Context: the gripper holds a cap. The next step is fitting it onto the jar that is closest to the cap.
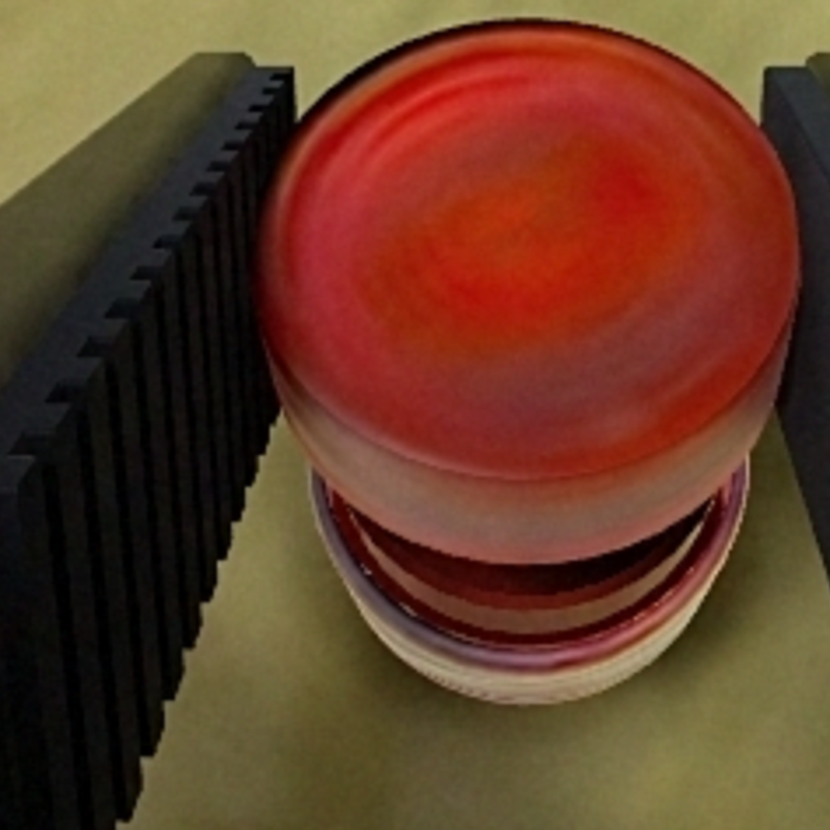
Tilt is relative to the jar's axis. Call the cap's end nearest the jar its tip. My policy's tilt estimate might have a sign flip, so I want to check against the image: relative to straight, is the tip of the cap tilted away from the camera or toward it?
The tip is tilted toward the camera.

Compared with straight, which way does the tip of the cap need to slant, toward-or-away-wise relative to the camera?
Away from the camera

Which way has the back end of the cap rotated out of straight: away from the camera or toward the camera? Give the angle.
Away from the camera, 10°

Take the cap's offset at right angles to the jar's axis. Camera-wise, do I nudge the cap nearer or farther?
nearer

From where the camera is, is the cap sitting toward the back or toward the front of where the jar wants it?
back

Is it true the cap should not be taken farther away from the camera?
Yes
